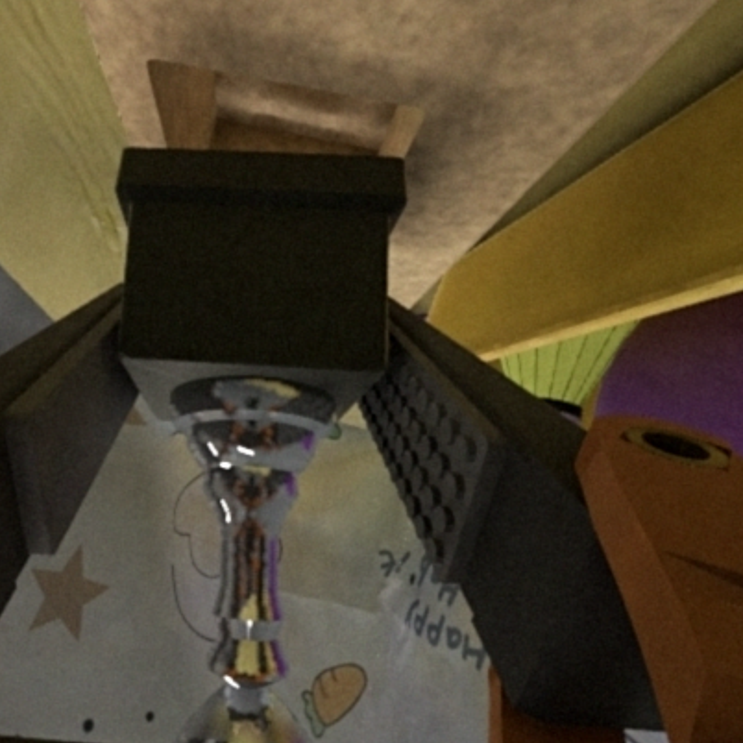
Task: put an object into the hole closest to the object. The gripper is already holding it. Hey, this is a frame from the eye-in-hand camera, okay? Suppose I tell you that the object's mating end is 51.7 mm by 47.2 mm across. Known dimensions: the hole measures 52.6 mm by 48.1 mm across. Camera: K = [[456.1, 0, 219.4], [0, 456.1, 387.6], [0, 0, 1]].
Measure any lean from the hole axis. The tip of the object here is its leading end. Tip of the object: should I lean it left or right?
Right.

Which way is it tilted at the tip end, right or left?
left

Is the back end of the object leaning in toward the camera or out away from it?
toward

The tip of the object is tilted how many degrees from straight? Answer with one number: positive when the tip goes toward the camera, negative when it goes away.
-9°

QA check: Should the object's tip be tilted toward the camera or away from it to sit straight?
The tip should be tilted 9° toward the camera.
